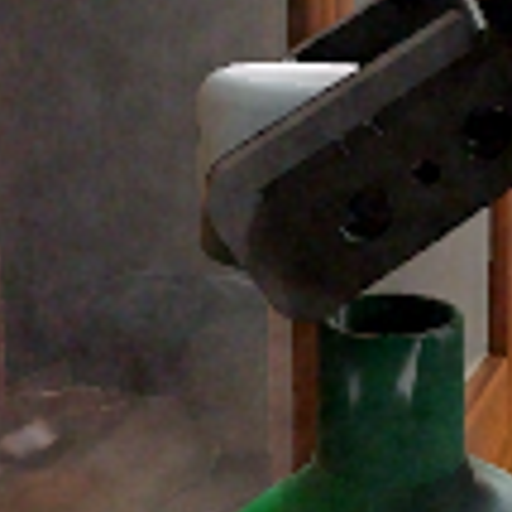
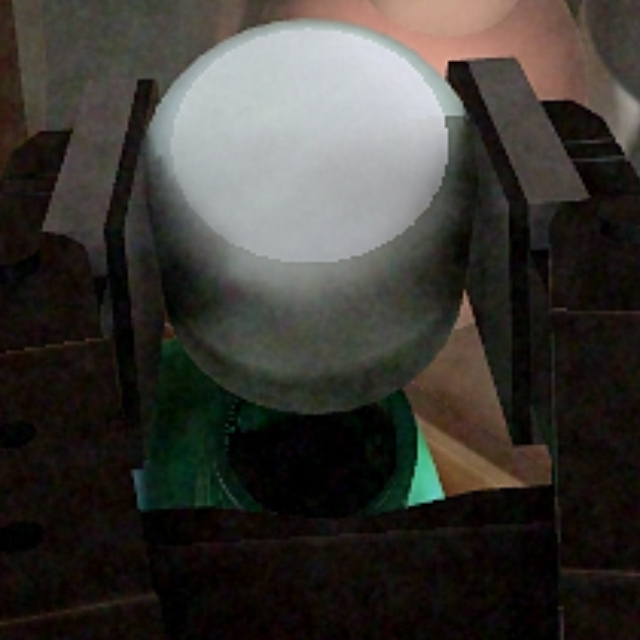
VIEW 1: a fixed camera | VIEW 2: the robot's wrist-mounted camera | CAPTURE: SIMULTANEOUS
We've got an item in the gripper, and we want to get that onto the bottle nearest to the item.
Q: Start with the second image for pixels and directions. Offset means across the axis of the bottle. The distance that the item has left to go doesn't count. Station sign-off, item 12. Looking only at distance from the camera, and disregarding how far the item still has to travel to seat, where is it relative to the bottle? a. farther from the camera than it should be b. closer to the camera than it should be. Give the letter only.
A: a

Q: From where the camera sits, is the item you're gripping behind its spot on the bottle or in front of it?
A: Behind

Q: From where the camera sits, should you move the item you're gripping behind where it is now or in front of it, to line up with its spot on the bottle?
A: In front

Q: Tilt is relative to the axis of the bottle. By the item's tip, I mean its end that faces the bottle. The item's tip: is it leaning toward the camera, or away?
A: away

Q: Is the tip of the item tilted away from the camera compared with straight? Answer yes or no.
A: yes

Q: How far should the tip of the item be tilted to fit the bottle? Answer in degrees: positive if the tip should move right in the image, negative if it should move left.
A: -4.6°

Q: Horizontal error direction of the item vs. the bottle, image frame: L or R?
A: L
